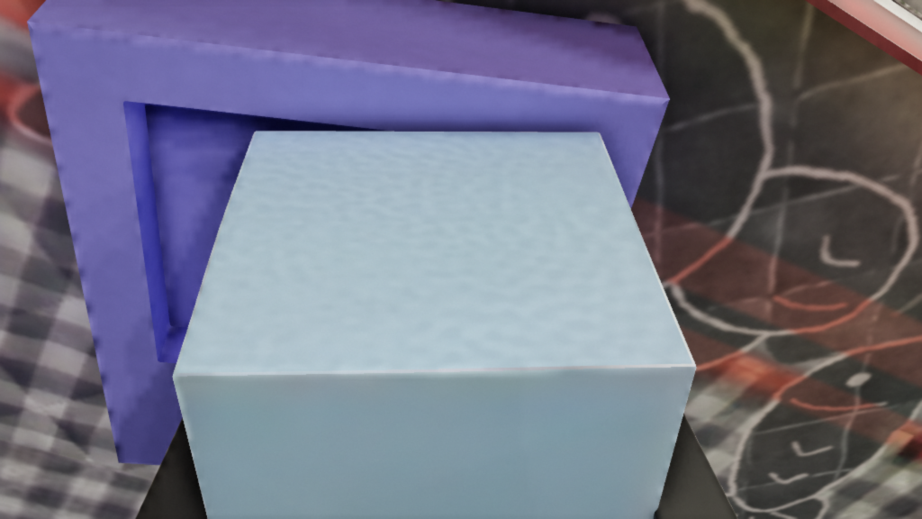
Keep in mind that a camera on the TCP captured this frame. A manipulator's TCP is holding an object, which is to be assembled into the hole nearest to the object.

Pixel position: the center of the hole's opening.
[309, 263]
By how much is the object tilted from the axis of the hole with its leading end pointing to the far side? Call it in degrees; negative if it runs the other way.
5
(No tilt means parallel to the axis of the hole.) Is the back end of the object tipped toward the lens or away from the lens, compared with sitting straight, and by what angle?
Toward the lens, 5°
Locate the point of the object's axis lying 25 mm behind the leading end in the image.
[431, 361]
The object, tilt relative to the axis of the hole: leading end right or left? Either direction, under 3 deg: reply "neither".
neither
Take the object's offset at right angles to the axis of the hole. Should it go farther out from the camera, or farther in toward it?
Farther out from the camera, 3.9 mm.
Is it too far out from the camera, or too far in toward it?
Too far in toward the camera, 3.9 mm.
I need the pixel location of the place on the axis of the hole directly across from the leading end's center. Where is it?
[306, 277]
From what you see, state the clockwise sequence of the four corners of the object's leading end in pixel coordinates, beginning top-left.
[253, 129], [601, 130], [565, 383], [287, 387]
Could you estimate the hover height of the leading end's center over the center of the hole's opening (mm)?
4.1
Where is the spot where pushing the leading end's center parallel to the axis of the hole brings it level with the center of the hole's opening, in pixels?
[428, 258]
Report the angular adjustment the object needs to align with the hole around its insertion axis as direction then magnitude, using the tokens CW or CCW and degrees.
CW 7
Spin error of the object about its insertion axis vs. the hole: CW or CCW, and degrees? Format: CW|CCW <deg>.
CCW 7
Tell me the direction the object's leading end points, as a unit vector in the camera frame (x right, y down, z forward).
[-0.05, -0.58, 0.81]
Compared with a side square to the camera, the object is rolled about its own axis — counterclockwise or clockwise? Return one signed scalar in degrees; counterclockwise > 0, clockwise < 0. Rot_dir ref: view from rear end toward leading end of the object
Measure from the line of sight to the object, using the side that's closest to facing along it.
-2
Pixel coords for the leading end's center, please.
[428, 272]
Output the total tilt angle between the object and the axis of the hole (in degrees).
5
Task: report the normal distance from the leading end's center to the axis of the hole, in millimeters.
23.4
